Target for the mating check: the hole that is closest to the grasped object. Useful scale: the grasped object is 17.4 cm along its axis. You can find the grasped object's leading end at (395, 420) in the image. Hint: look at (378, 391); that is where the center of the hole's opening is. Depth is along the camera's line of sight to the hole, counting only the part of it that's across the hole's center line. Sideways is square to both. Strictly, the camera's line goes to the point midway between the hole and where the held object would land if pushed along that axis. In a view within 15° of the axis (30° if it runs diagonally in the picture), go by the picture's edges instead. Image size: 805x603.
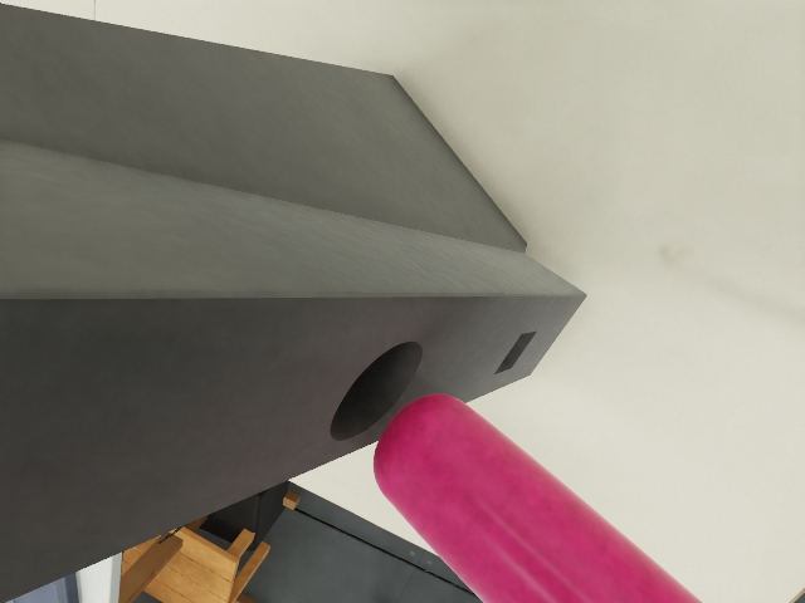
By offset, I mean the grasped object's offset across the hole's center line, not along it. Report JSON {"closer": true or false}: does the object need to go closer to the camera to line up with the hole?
{"closer": true}

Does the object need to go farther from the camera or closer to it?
Closer to the camera, by 5 mm.

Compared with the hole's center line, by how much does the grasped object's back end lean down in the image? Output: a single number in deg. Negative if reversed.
-1.1

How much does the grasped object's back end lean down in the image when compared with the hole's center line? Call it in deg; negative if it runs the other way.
-1.1

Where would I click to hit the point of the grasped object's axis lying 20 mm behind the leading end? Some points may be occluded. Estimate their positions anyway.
(480, 499)

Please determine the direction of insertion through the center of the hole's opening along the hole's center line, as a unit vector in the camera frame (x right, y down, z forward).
[-0.70, -0.57, 0.43]

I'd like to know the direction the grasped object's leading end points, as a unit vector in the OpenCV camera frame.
[-0.71, -0.56, 0.42]

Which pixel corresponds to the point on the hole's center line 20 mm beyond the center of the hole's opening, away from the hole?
(462, 472)

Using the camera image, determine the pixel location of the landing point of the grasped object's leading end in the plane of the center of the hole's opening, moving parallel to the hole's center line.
(379, 405)
